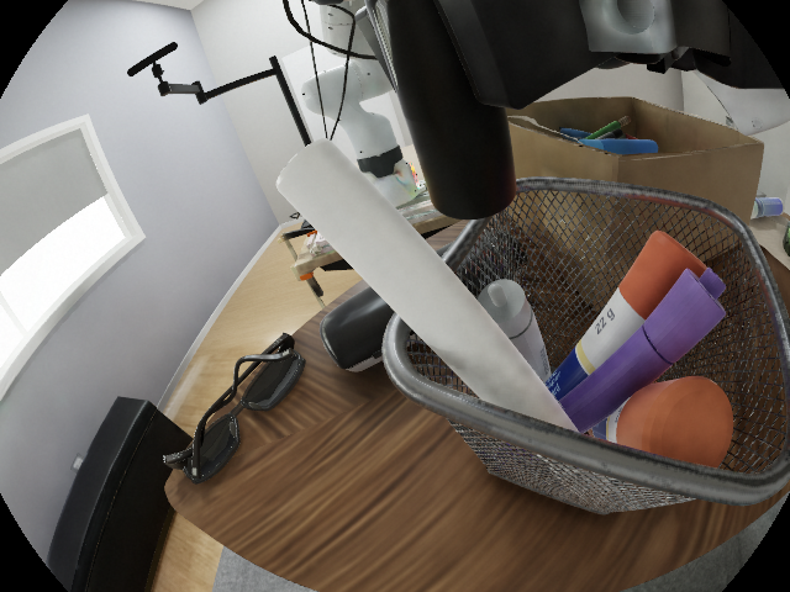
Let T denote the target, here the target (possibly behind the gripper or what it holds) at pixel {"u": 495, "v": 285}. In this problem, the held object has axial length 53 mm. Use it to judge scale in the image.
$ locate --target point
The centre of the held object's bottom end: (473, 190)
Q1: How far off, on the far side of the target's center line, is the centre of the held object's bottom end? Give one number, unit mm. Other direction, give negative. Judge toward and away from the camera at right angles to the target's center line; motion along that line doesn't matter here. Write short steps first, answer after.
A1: Leading end at (473, 190), target at (495, 285)
Gap along the axis ≈ 28.1 mm
Pushed straight on, it lands at (488, 289)
Its miss has a component of 3.3 px towards the camera
Scale that way ≈ 2.48 px/mm
Offset = 3.3 / 2.48 = 1.3 mm
Answer: -1.3

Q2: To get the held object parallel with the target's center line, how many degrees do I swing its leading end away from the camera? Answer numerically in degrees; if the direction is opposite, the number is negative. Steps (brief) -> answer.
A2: If it were straight, the held object would be seen about 68° from end-on
It's seen about 52° from end-on
Its tail end leans 68 - 52 = 16° towards the camera, so its leading end points away from the camera
Answer: -16

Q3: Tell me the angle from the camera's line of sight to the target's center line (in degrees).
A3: 49°

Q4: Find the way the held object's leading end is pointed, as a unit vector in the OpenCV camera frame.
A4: [0.32, 0.53, 0.79]

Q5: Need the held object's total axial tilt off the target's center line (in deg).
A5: 16°
